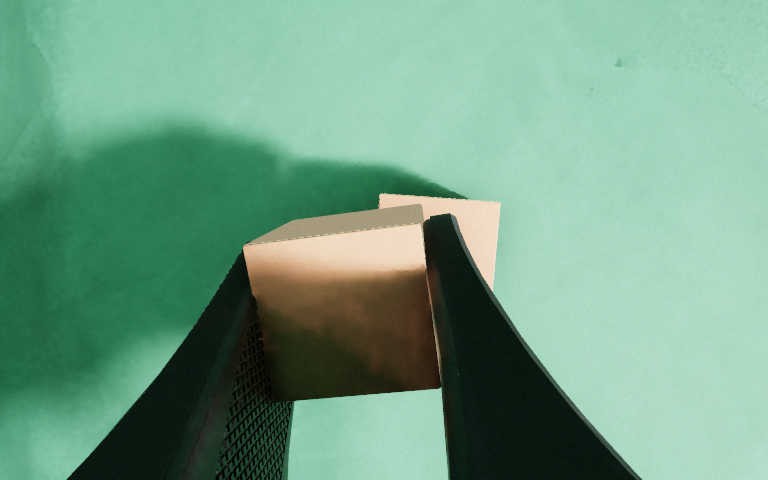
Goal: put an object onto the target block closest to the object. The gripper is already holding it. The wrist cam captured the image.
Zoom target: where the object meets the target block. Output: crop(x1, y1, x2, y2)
crop(170, 60, 560, 450)
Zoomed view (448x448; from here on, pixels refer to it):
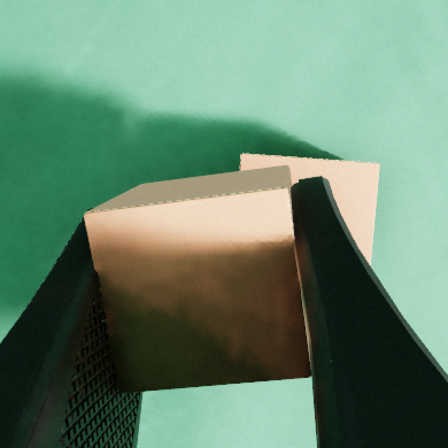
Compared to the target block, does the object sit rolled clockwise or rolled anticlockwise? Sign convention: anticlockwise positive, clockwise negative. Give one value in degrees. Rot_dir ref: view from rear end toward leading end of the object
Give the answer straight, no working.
12
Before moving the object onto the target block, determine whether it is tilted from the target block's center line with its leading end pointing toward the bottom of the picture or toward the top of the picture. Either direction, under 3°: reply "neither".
up
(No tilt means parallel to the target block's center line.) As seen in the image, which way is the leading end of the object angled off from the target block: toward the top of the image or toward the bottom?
top
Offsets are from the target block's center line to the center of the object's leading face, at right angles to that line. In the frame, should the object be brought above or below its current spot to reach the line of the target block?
Above
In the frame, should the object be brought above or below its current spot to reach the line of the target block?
Above
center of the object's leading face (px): [224, 245]
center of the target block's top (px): [305, 225]
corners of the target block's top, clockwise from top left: [240, 152], [381, 162], [368, 296], [230, 286]
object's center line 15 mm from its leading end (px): [213, 267]
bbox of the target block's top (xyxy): [230, 152, 381, 296]
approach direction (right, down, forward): [0.02, -0.08, 1.00]
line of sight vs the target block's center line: 9°
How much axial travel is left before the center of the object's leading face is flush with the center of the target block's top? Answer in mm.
Unclear from nearly end-on: about 2 to 15 mm. A side view would settle it.
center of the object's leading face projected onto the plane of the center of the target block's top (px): [226, 238]
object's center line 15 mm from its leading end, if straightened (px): [219, 258]
